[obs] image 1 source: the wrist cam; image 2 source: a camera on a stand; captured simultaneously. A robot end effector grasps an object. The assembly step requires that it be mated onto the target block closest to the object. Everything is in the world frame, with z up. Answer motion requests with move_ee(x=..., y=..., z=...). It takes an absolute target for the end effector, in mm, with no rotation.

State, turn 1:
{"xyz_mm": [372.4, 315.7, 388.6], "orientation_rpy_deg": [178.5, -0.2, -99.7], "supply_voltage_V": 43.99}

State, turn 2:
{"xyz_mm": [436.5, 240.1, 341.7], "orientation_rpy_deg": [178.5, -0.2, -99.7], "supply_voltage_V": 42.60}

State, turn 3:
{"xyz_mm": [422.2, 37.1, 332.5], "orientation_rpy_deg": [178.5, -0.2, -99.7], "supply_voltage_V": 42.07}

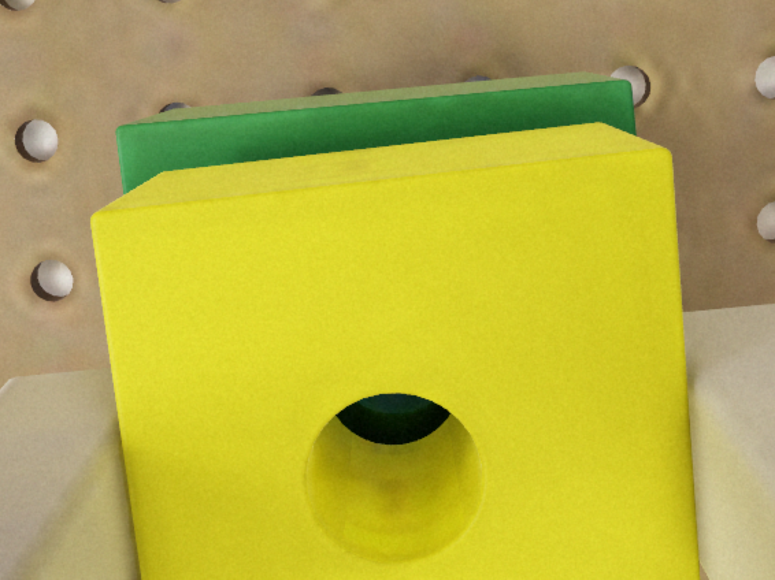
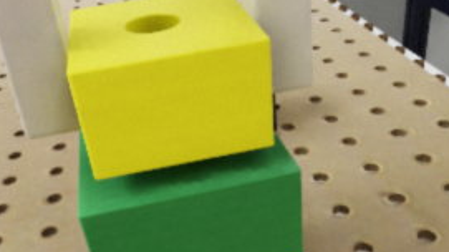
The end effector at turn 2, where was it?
[436.5, 240.1, 341.7]
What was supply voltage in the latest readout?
42.07 V
